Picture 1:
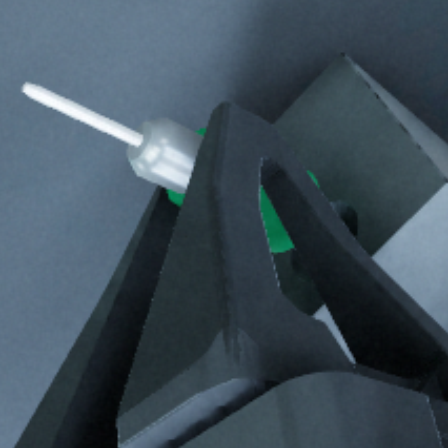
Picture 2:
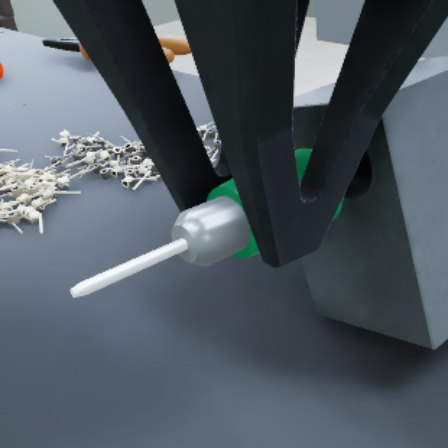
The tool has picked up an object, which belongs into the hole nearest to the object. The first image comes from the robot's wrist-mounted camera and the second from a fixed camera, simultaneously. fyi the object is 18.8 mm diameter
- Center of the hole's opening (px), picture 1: (323, 240)
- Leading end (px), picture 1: (292, 212)
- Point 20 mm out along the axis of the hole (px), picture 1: (259, 197)
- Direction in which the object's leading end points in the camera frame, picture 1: [0.71, 0.41, 0.58]
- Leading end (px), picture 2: (316, 185)
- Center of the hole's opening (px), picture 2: (342, 162)
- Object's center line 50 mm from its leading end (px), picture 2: (134, 265)
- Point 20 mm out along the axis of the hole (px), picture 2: (281, 191)
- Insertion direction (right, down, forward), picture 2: [0.70, -0.40, 0.59]
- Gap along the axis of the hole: 9.4 mm
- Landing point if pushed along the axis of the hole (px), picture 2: (343, 171)
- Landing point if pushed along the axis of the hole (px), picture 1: (321, 231)

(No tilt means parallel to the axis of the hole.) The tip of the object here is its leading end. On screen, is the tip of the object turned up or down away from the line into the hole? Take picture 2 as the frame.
down

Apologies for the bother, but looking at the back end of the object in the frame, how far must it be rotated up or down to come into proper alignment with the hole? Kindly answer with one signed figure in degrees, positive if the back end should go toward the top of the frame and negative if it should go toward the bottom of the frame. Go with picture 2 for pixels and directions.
-2°

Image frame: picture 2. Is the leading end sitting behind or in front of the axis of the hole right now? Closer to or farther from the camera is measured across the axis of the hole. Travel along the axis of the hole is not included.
Behind

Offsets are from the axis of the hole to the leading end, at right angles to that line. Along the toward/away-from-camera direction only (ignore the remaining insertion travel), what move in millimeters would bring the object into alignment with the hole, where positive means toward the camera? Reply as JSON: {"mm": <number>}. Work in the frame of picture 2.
{"mm": 1.3}

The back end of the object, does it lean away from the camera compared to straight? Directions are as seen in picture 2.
No

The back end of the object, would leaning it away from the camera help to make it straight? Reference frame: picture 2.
Yes
